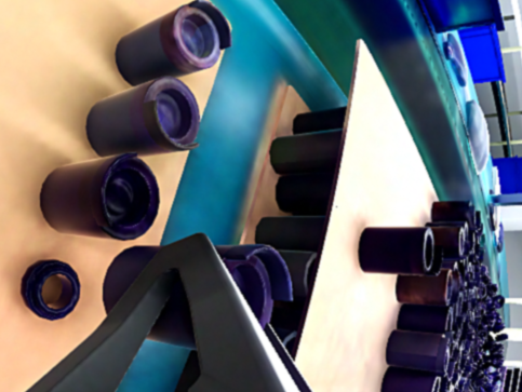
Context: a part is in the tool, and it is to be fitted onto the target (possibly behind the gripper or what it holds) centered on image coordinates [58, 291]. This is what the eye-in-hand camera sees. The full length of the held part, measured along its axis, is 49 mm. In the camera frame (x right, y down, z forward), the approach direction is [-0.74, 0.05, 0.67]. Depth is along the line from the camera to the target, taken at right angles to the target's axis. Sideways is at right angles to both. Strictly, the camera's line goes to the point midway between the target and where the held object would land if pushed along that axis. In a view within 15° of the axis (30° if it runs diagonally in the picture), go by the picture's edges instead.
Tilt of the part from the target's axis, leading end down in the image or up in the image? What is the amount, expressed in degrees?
down, 4 deg
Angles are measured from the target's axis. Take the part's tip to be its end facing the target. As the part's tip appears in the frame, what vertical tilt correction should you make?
Tip tilted up
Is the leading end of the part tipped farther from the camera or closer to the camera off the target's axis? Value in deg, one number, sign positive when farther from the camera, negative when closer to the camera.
-2
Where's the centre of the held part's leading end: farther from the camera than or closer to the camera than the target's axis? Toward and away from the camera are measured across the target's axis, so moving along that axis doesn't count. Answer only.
farther
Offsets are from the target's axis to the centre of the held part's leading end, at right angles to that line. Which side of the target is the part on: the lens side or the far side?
the far side
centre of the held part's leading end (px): (138, 290)
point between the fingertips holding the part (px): (209, 273)
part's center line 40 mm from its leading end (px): (235, 300)
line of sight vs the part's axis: 41 deg
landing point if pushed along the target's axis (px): (78, 276)
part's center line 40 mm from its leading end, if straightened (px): (229, 310)
